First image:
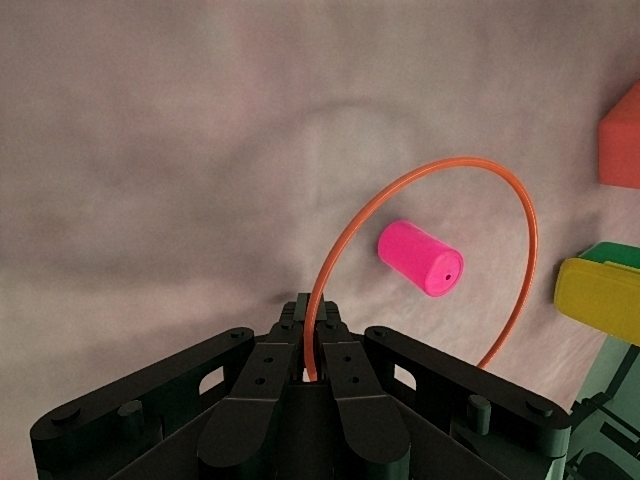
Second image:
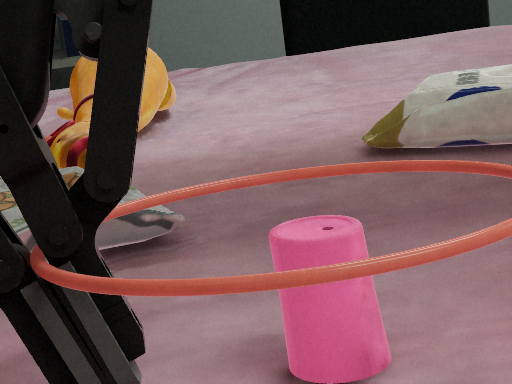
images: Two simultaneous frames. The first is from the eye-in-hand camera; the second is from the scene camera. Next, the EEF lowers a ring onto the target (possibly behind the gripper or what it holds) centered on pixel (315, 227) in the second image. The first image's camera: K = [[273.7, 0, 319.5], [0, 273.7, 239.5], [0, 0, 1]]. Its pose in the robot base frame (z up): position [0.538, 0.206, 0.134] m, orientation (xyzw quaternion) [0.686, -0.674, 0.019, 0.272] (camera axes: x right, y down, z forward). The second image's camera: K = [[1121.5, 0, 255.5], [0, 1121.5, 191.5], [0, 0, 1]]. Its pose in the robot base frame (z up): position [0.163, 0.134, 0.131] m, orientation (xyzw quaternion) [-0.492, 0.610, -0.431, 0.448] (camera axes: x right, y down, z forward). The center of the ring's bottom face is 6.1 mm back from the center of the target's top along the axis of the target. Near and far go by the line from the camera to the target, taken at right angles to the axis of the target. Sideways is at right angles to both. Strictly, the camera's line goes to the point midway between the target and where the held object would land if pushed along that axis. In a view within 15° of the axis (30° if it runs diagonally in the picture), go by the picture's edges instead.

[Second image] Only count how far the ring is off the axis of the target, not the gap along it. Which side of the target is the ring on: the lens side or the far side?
the lens side

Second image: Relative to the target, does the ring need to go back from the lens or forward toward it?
Back from the lens, 14.0 mm.

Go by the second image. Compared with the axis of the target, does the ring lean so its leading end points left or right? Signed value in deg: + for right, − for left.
1

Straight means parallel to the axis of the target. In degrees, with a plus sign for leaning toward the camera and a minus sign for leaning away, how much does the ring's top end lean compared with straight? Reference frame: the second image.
-3°

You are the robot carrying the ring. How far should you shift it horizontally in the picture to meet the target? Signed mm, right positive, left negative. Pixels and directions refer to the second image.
+6.5 mm

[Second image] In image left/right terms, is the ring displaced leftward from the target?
Yes
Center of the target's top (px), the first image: (444, 274)
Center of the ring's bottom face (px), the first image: (436, 304)
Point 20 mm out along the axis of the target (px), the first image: (478, 294)
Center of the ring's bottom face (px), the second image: (291, 222)
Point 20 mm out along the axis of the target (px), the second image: (307, 161)
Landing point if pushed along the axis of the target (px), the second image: (294, 243)
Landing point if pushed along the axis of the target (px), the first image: (427, 298)

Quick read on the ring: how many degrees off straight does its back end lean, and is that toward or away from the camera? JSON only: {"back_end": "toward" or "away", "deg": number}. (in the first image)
{"back_end": "toward", "deg": 2}

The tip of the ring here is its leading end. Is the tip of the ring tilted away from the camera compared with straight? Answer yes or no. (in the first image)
yes
